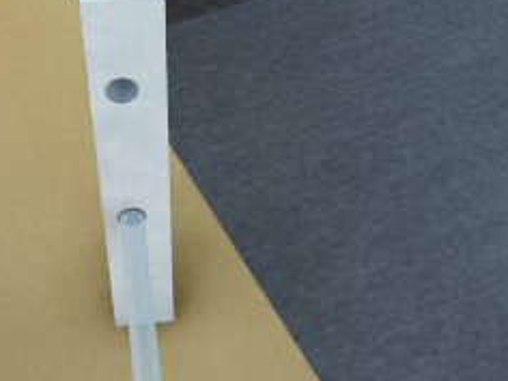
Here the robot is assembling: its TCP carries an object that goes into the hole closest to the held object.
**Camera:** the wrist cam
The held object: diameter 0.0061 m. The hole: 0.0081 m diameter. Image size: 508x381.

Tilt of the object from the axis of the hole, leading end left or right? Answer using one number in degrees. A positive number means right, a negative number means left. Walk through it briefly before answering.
Leading end at (132, 219)
30 mm back along its center line: (141, 314)
If it were straight, that would be at (140, 316)
The difference has a component of 1.2 px right
At about 4.23 px/mm, that's 1.2 / 4.23 = 0.3 mm
Its back end leans asin(0.3 / 30) = 1° that way, so its leading end points left
Answer: -1
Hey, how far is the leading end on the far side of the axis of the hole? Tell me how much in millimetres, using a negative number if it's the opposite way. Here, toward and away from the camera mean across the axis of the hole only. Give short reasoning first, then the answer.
Leading end at (132, 219), hole at (131, 217)
Gap along the axis ≈ 3.6 mm
Pushed straight in, it lands at (131, 208)
Its miss has a component of 8.6 px toward the camera
Scale that way ≈ 2.4 px/mm
Offset = 8.6 / 2.4 = 3.6 mm
Answer: -3.6
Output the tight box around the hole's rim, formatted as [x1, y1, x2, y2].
[116, 207, 146, 227]
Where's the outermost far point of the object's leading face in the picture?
(132, 226)
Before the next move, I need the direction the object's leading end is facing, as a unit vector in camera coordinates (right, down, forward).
[-0.16, -0.70, 0.69]
